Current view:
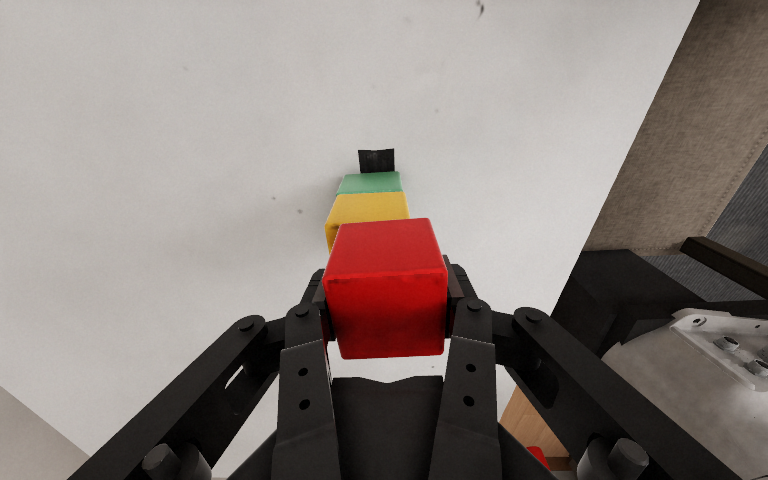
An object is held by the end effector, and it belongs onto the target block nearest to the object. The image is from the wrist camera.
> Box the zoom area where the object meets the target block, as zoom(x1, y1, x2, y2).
zoom(270, 170, 510, 410)
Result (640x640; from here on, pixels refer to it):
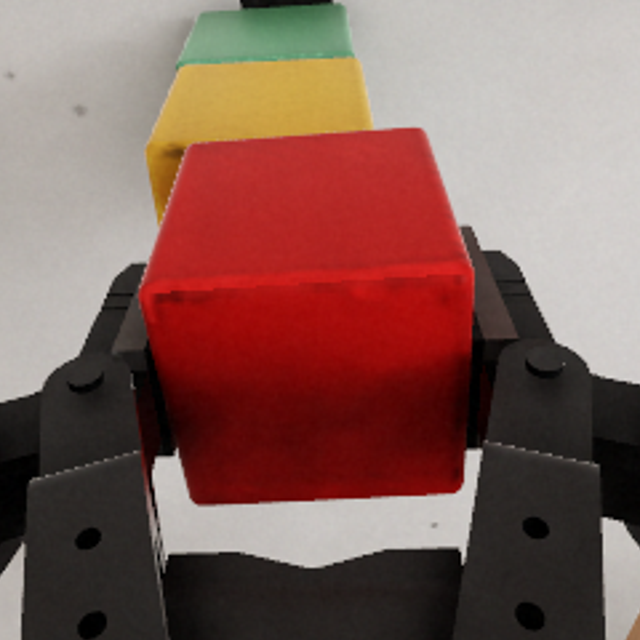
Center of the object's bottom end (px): [313, 232]
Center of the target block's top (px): [267, 240]
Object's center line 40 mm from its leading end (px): [315, 372]
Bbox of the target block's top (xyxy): [142, 138, 376, 326]
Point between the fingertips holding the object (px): [315, 283]
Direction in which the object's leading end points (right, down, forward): [0.01, -0.50, 0.86]
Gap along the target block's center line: 2.2 mm
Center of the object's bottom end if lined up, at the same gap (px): [267, 246]
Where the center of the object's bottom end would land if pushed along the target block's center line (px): [313, 226]
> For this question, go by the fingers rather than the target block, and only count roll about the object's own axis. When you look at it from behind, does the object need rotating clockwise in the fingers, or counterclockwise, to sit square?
clockwise
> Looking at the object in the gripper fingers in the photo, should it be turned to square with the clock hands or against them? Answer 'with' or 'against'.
with
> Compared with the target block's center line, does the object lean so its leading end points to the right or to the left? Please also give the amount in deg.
0 degrees
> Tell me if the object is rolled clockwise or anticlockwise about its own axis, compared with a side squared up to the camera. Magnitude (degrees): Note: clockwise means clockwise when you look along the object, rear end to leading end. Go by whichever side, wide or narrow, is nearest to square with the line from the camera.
Anticlockwise, 4 degrees
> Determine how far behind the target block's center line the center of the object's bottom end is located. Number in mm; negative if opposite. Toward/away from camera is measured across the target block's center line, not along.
-3.9
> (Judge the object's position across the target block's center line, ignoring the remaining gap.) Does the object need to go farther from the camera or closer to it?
Farther from the camera, by 3.9 mm.
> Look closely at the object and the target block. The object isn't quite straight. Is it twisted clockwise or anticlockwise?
anticlockwise
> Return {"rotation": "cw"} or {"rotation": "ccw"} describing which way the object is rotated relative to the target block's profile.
{"rotation": "ccw"}
